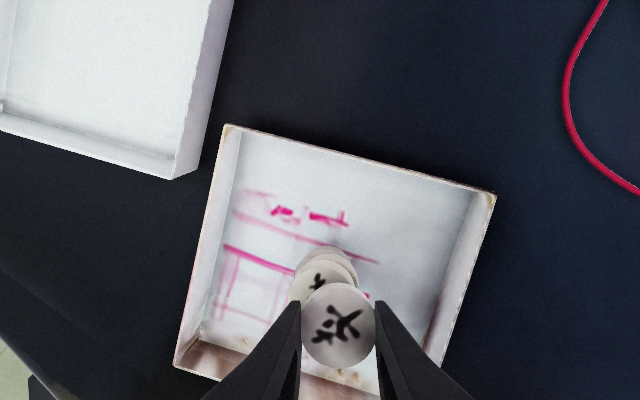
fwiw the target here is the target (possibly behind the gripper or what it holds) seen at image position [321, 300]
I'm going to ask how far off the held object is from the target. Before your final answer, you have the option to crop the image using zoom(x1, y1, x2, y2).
zoom(240, 220, 420, 400)
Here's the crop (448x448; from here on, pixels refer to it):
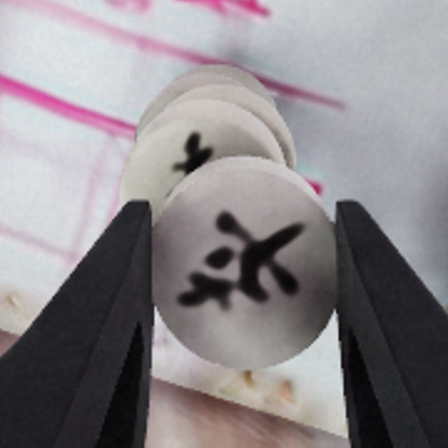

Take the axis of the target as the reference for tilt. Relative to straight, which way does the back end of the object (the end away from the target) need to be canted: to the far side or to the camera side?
Far side

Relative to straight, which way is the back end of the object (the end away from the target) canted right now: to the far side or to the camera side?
Camera side

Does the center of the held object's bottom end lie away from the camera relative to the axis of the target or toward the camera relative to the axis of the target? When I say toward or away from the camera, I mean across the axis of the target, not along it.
away

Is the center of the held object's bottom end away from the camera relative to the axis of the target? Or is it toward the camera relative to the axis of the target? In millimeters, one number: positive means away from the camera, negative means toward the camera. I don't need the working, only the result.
3
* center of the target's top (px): (201, 200)
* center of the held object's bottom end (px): (244, 245)
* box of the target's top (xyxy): [118, 117, 287, 280]
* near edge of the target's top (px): (214, 118)
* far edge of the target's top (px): (189, 280)
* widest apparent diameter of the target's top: 171 px
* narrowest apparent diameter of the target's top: 161 px
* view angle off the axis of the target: 24 degrees
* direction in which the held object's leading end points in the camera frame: [0.06, 0.08, 0.99]
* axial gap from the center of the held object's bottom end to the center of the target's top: 6 mm
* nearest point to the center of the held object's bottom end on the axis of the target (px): (198, 217)
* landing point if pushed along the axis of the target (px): (246, 228)
